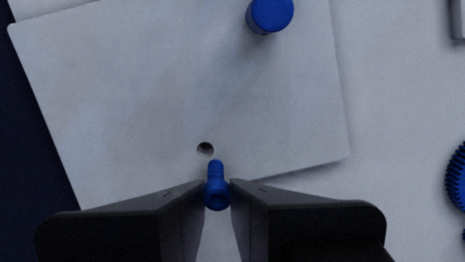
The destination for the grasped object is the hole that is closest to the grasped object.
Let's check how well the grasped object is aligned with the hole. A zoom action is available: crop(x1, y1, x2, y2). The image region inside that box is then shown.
crop(160, 120, 260, 220)
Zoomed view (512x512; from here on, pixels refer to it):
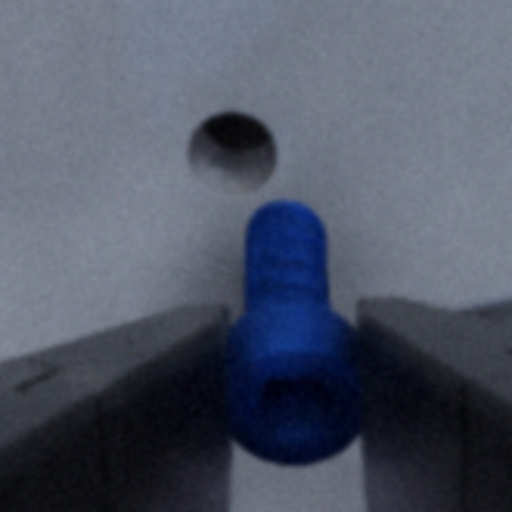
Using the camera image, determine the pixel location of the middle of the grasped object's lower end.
(286, 233)
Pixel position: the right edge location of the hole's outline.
(275, 161)
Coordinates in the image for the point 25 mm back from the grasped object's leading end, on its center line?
(294, 389)
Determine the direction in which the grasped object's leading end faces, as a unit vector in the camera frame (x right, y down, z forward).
[-0.08, -0.44, 0.89]
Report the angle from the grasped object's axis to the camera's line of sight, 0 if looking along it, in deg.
32.4°
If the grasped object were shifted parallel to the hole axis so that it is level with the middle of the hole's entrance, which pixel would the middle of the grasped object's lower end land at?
(288, 202)
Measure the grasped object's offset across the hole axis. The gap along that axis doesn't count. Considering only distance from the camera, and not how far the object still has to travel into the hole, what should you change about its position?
Move it closer to the camera
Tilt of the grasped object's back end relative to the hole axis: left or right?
Right
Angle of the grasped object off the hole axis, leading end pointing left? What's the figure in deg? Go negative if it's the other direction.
5.0
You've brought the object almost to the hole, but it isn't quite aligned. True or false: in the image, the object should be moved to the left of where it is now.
True
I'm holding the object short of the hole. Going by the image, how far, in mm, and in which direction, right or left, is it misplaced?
6.5 mm, right
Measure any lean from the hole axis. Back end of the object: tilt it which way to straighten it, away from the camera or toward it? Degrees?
Toward the camera, 9.4°
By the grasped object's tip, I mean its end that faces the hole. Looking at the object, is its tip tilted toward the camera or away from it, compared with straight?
toward
